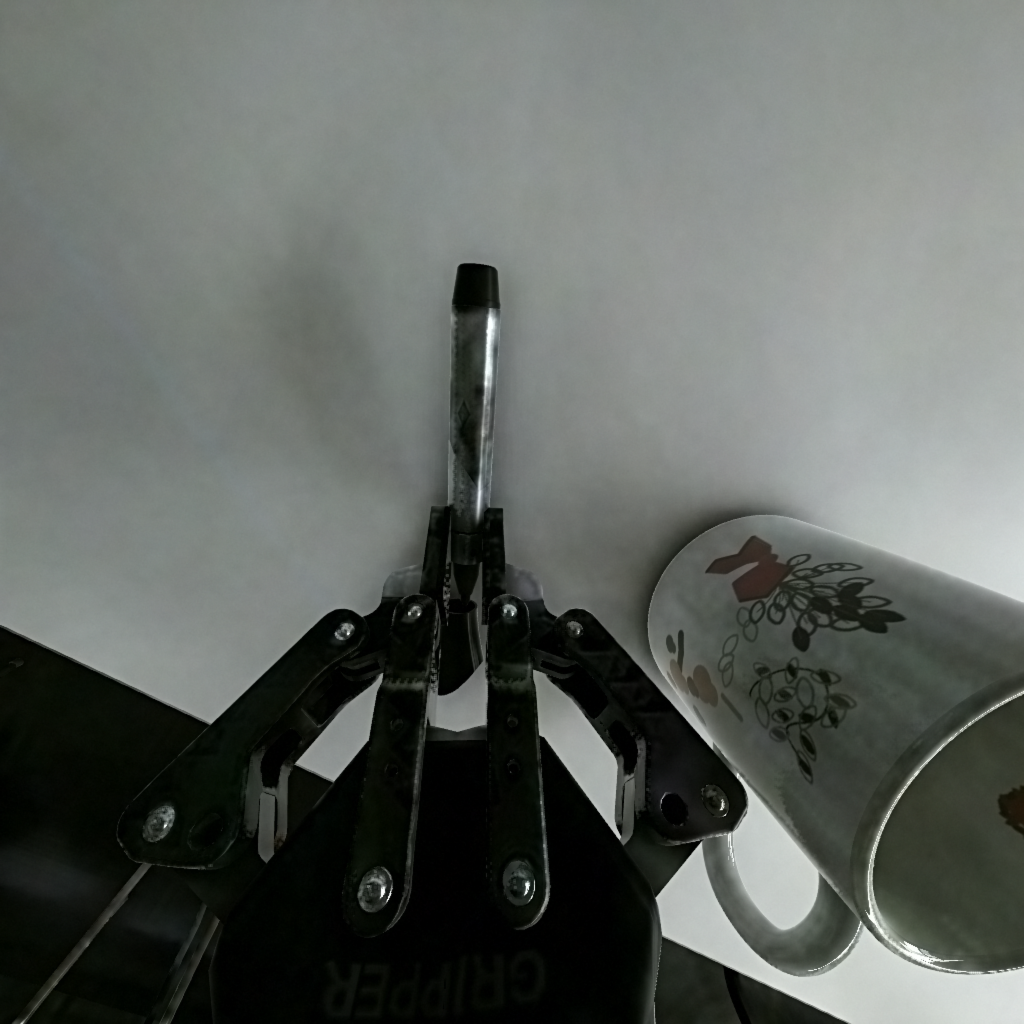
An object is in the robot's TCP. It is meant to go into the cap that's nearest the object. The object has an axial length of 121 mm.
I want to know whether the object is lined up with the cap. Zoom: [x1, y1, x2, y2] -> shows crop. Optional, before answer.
[420, 540, 520, 640]
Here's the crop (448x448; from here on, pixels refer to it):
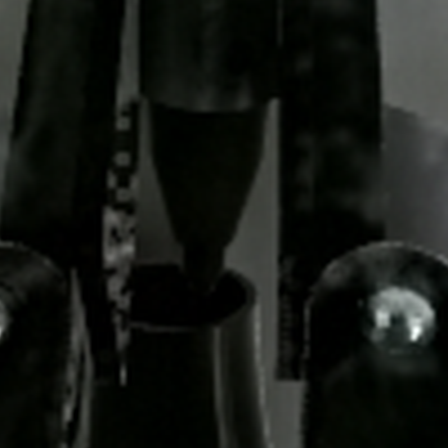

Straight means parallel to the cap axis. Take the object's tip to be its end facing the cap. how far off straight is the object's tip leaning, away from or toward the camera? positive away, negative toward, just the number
+11°

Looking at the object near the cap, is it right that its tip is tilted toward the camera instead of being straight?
No

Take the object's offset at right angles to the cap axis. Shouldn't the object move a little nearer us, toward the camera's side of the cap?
No

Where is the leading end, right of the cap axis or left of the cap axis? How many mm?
right, 2.6 mm

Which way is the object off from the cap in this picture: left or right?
right

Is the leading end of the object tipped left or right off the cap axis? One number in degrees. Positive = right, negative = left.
1

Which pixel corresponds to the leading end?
(201,293)

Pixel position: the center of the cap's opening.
(173,293)

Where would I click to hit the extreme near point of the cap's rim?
(171,327)

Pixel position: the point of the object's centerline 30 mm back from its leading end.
(212,2)

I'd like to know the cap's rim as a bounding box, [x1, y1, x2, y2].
[99, 263, 246, 327]

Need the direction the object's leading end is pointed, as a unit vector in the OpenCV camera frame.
[-0.08, 0.92, 0.38]

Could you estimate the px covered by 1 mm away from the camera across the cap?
4.7

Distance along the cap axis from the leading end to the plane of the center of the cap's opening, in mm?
1.4 mm

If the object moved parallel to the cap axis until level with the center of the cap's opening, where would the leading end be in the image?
(201,307)

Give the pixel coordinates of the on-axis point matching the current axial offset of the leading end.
(174,280)

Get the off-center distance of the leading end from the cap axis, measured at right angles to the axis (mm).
3.8 mm
